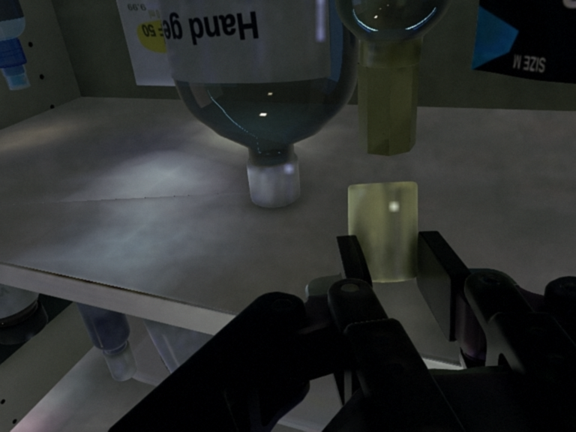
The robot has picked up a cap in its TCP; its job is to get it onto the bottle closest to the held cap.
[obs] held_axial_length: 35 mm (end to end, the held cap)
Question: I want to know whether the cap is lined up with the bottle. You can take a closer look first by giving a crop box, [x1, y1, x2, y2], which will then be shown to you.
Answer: [290, 120, 490, 320]
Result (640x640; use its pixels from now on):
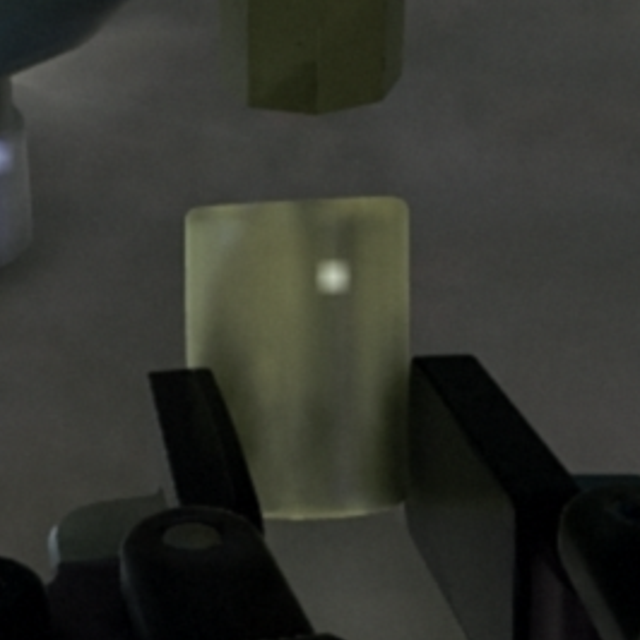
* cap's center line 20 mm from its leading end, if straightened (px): [293, 350]
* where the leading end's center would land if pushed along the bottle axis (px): [295, 120]
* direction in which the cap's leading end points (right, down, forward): [-0.05, -1.00, -0.04]

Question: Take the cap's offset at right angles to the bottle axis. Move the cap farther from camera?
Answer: Yes

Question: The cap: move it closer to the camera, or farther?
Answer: Farther

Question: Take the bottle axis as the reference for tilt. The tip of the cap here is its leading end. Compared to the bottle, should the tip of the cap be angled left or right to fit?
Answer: Right.

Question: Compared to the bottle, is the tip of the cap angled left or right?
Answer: Left.
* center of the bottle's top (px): [310, 80]

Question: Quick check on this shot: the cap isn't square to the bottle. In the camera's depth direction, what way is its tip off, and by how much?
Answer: Away from the camera, 27°
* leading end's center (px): [294, 202]
